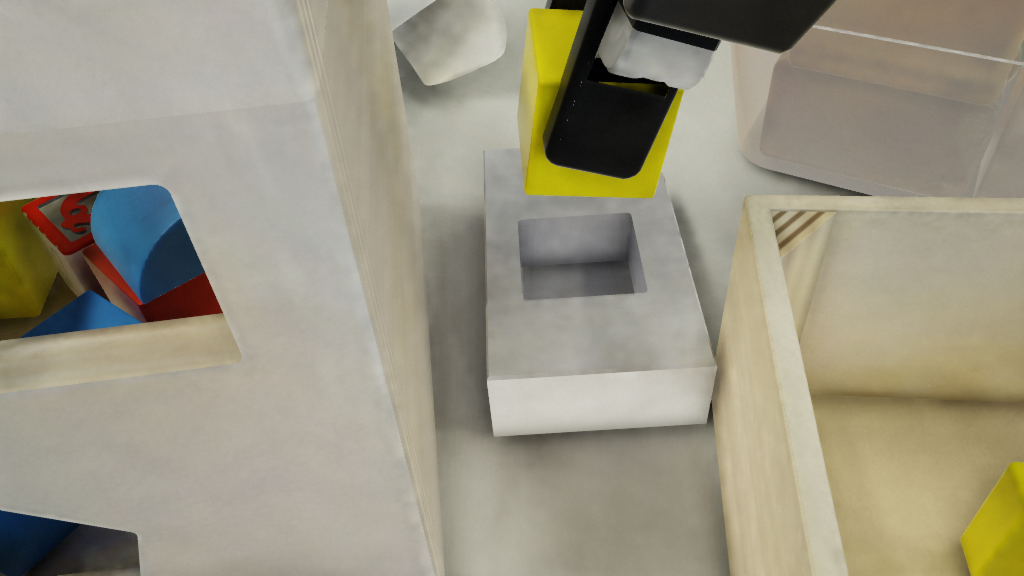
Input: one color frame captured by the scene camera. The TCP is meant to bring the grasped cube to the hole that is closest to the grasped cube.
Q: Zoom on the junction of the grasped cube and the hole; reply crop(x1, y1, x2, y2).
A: crop(470, 40, 770, 340)
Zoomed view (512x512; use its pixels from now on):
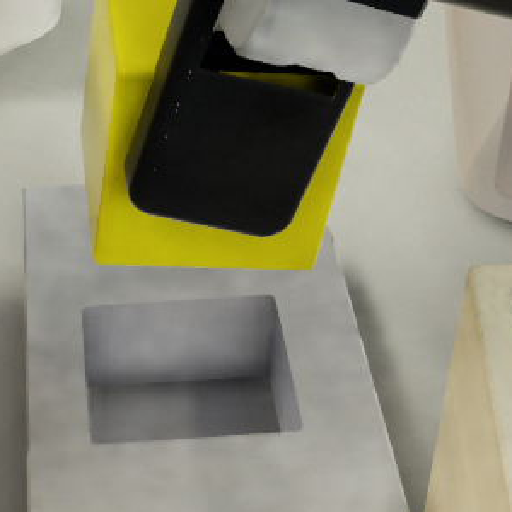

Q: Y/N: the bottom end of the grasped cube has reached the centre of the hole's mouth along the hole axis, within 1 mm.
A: no

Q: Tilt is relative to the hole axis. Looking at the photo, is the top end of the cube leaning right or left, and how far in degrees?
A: Right, 8°

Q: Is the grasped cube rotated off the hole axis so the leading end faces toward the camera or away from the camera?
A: away

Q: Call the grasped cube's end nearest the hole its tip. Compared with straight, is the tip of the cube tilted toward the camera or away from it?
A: The tip is tilted 2° away from the camera.
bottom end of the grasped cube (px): (191, 200)

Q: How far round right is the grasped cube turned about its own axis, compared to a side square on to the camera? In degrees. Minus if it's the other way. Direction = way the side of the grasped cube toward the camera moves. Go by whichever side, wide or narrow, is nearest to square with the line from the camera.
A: 13
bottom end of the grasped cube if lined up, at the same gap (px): (187, 208)

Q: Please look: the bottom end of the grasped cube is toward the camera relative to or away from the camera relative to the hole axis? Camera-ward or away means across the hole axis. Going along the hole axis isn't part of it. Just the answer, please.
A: away

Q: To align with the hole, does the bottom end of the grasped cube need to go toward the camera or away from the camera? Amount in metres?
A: toward, 0.002 m
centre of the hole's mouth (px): (186, 365)
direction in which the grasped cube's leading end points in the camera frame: [-0.09, 0.68, 0.73]
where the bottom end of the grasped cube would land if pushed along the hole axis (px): (190, 357)
